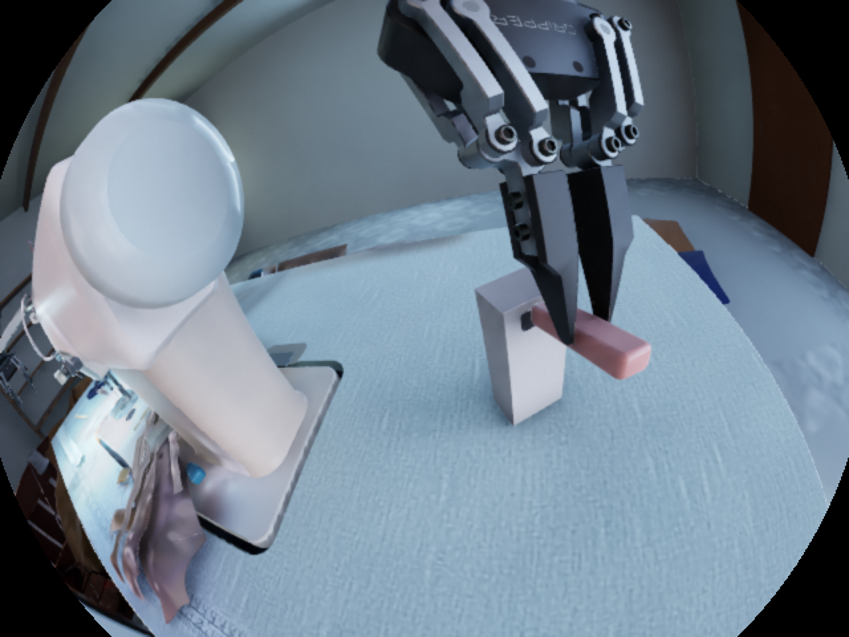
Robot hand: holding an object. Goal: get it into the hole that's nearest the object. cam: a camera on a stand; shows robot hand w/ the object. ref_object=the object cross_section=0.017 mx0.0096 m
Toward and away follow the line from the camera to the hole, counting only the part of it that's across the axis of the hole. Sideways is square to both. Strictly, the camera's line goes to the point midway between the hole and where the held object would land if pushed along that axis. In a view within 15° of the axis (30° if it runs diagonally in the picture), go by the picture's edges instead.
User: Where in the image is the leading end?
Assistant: [543, 309]
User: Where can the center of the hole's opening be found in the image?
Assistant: [537, 315]
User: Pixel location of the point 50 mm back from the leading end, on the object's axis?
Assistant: [622, 354]
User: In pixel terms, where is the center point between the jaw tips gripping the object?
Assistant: [588, 338]
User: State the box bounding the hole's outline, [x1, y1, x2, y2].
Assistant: [520, 297, 552, 333]
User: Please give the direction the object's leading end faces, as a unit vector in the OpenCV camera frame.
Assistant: [-0.23, -0.32, 0.92]
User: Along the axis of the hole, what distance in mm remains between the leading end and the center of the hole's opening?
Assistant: 1.4 mm
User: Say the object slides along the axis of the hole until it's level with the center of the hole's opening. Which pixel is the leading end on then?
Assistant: [541, 308]
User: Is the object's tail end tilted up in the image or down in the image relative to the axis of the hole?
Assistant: Up
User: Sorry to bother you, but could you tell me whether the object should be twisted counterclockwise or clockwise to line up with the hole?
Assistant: Counterclockwise
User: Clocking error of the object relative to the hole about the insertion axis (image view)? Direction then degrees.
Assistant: CW 11 deg
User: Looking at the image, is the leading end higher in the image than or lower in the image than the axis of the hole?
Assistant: Higher
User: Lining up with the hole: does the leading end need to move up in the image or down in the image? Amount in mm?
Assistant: Down, 3.9 mm
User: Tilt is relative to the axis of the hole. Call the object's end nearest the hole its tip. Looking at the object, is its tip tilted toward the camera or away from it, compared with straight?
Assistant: away
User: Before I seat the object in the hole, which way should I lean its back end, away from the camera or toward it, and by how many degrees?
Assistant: Away from the camera, by 12 degrees.
